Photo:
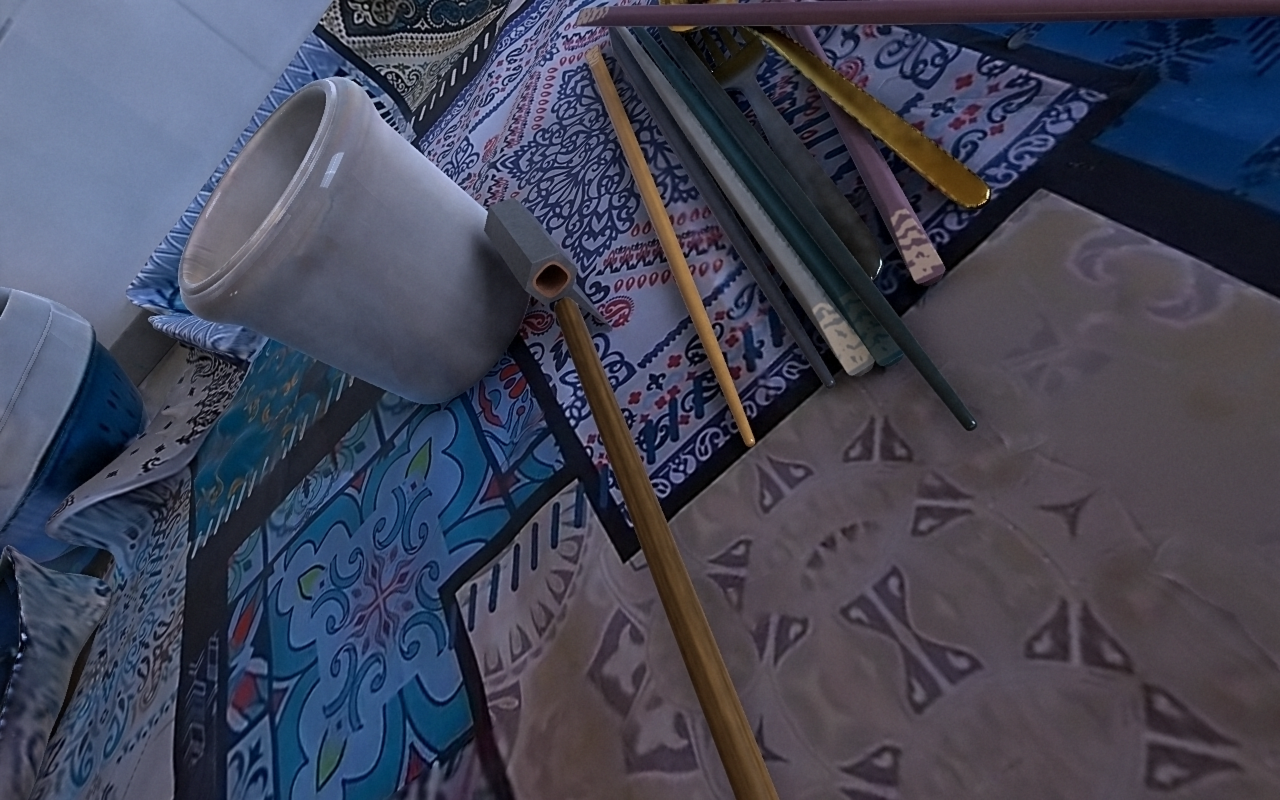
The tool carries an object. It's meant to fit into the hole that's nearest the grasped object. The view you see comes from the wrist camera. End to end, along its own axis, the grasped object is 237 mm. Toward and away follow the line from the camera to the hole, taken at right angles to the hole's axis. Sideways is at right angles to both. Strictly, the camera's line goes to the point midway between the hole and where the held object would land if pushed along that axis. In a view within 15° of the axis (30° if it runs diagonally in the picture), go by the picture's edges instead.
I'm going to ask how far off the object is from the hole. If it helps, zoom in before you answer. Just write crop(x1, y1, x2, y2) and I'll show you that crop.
crop(500, 230, 640, 370)
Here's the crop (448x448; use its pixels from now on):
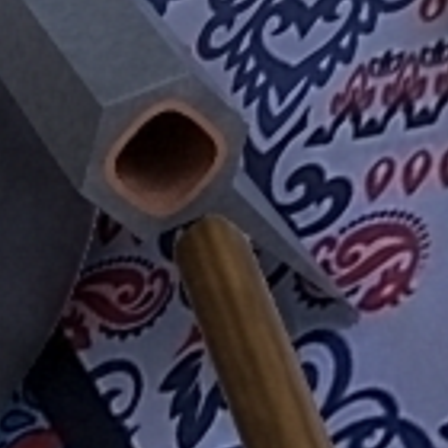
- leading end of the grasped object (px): (209, 243)
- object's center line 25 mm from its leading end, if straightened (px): (307, 376)
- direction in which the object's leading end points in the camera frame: [-0.30, -0.67, 0.68]
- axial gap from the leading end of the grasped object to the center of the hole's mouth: 3.4 mm

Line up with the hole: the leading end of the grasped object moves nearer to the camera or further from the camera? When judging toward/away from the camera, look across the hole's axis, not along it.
nearer

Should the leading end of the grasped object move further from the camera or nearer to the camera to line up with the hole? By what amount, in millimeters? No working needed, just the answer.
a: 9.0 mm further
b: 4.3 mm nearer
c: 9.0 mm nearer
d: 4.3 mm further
c
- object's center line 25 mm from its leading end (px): (267, 393)

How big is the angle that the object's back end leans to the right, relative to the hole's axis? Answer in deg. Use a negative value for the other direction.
-9.1
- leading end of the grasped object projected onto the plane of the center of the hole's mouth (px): (196, 227)
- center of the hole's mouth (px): (166, 159)
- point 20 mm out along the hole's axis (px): (242, 260)
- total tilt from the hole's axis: 9.4 degrees
